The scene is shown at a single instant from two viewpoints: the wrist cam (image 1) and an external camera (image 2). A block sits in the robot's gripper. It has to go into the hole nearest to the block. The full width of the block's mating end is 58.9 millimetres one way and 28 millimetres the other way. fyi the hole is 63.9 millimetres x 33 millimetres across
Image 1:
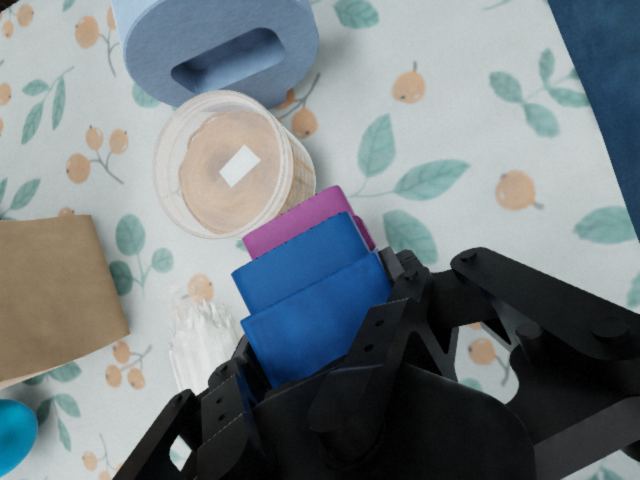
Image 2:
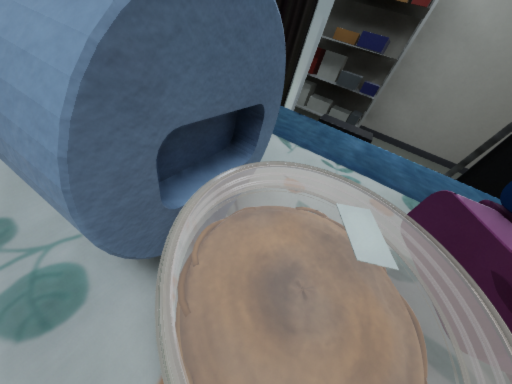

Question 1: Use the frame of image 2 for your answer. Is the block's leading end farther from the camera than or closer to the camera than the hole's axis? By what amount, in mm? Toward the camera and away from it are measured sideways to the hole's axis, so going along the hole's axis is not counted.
farther, 11.5 mm
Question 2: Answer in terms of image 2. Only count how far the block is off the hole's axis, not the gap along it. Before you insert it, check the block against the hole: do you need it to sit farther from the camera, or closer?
Closer
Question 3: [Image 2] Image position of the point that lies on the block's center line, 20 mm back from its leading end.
(504,277)
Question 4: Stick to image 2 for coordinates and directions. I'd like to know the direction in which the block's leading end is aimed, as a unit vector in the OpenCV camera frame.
[-0.91, -0.40, 0.07]
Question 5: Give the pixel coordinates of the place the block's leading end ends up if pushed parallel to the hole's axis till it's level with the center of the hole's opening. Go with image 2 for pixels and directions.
(240,144)
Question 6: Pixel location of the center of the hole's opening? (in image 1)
(229,64)
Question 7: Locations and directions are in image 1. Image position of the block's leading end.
(292,213)
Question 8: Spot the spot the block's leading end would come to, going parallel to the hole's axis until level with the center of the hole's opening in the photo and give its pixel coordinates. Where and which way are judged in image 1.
(250,56)
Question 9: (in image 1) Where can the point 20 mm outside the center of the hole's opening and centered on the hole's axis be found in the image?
(238,97)
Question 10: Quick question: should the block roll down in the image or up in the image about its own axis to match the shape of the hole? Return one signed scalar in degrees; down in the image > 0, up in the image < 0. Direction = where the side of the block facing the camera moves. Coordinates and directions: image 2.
3
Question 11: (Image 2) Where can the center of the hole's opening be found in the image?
(224,150)
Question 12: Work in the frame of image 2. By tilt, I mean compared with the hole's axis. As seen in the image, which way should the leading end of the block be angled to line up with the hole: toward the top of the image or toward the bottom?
top
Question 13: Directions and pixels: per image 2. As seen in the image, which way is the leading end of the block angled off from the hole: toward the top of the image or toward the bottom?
bottom
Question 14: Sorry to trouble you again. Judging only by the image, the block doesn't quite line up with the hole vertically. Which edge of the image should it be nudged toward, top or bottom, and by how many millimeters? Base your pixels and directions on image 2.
Bottom, 6.2 mm
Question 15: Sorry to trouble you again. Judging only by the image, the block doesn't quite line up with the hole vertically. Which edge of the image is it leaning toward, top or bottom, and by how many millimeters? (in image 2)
Top, 6.2 mm
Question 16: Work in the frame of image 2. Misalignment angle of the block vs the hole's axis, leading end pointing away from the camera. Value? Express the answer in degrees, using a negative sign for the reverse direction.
-11
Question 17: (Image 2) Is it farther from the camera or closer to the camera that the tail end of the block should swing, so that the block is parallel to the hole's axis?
closer
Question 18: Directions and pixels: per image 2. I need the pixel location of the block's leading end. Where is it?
(448,253)
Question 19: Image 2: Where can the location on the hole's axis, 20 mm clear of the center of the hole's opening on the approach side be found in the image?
(263,172)
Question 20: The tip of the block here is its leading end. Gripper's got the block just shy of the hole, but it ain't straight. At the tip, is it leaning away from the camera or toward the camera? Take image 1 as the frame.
Away
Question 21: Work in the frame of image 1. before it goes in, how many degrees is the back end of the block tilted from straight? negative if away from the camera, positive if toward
+2°
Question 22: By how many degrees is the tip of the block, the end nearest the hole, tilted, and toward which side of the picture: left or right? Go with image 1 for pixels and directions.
12° to the left
